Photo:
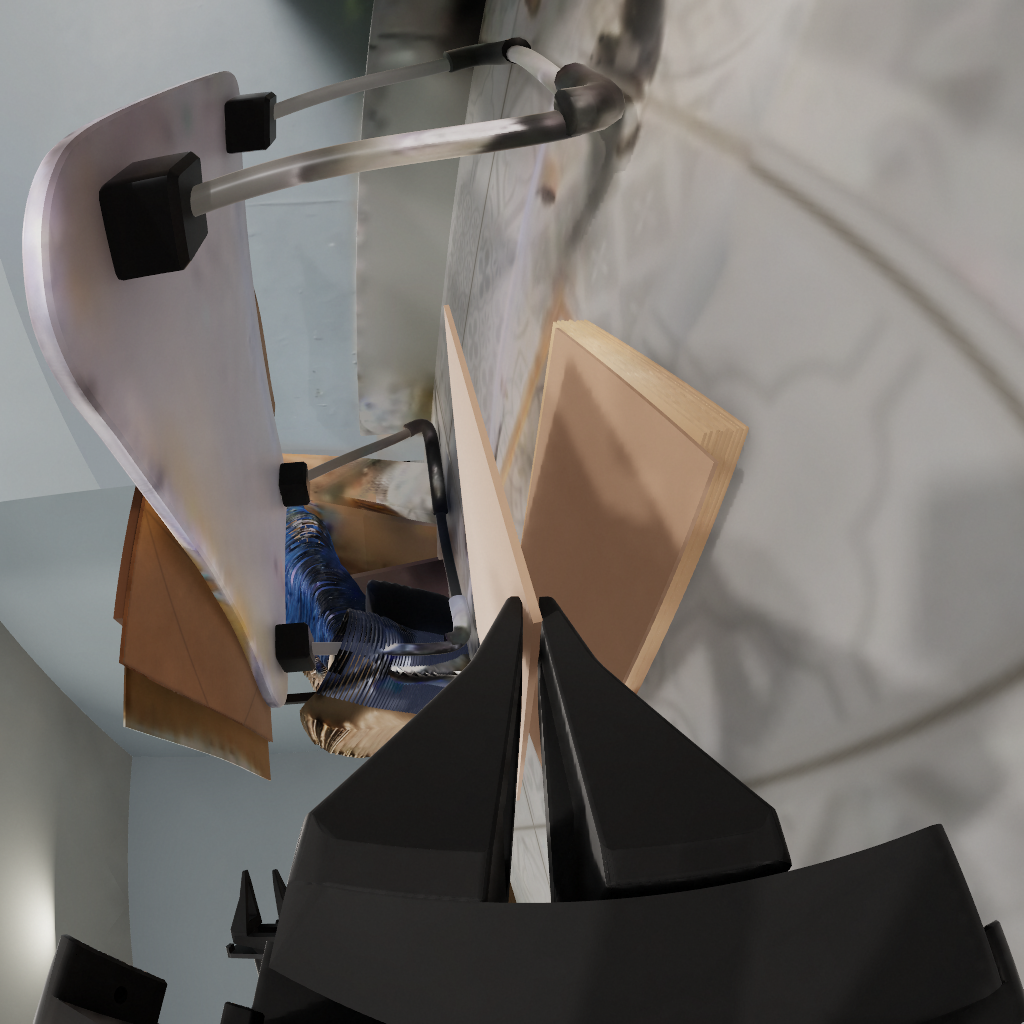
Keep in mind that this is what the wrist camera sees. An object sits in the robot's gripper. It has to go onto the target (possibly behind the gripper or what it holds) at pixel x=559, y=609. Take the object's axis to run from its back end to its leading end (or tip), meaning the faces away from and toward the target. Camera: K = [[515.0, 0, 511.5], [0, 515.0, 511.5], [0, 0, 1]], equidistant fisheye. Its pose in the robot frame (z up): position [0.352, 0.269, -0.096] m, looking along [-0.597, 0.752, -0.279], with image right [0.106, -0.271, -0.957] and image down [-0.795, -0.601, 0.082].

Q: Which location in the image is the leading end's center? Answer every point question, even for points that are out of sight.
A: [492, 628]
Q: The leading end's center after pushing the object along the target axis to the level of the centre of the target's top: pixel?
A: [573, 615]
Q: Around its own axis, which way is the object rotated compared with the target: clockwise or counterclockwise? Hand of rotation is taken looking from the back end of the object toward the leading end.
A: Clockwise
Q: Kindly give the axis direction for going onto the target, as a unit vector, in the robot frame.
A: [0.00, 0.00, -1.00]
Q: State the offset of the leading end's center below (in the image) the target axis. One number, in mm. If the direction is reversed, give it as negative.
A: 4.5
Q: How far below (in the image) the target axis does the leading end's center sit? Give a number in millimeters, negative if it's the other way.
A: 4.5
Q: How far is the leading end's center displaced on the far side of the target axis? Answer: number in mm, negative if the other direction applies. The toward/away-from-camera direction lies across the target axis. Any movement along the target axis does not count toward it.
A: -18.5
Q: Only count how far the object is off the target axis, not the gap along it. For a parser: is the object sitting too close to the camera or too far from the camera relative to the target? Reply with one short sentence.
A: It is too close to the camera.
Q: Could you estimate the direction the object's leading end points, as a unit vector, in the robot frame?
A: [0.15, -0.05, -0.99]
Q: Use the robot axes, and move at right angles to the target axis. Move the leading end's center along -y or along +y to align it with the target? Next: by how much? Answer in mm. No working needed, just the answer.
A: +y, 15.1 mm
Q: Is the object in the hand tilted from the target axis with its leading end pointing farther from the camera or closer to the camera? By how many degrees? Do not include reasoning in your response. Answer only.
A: Closer, 9°
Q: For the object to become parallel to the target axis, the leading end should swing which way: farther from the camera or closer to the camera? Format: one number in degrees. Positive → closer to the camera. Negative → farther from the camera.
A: -9
